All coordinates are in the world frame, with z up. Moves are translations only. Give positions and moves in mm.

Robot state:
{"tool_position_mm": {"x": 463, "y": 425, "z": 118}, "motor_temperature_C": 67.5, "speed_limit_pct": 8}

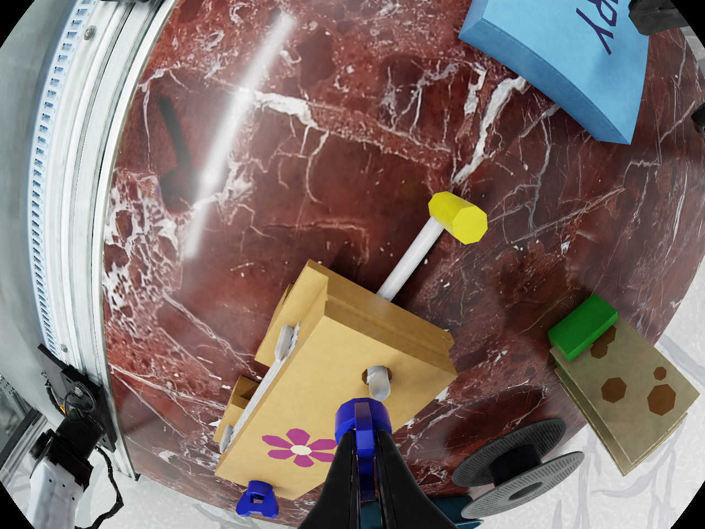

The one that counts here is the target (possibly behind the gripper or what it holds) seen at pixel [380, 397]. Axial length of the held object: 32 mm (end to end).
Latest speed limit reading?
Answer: 8%
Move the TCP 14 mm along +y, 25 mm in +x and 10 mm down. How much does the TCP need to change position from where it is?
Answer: {"x": 25, "y": 14, "z": -10}
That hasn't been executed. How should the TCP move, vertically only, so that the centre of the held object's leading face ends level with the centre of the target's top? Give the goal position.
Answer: {"x": 463, "y": 425, "z": 108}
